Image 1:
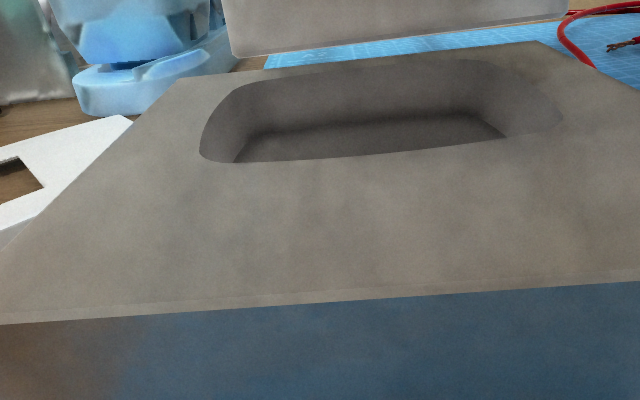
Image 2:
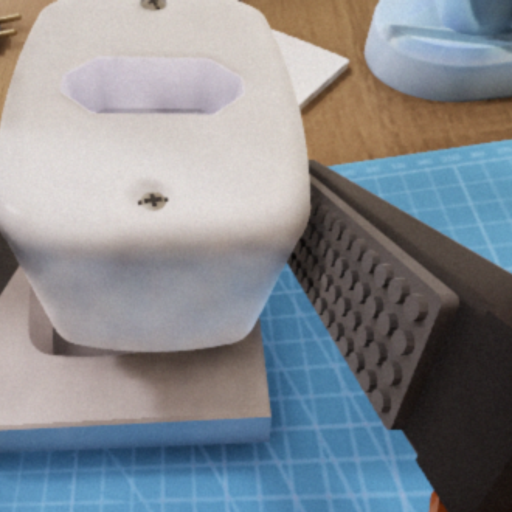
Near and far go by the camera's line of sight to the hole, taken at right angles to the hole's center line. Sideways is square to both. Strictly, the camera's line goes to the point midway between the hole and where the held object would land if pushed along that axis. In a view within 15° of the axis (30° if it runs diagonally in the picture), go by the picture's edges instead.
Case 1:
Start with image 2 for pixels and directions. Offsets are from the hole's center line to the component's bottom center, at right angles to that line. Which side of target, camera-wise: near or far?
Near.
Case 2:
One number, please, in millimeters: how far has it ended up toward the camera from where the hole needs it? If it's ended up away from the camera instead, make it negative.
+11.2 mm
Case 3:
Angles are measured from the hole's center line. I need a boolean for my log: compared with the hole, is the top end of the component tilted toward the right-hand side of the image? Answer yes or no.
yes
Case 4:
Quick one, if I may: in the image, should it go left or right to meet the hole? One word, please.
left
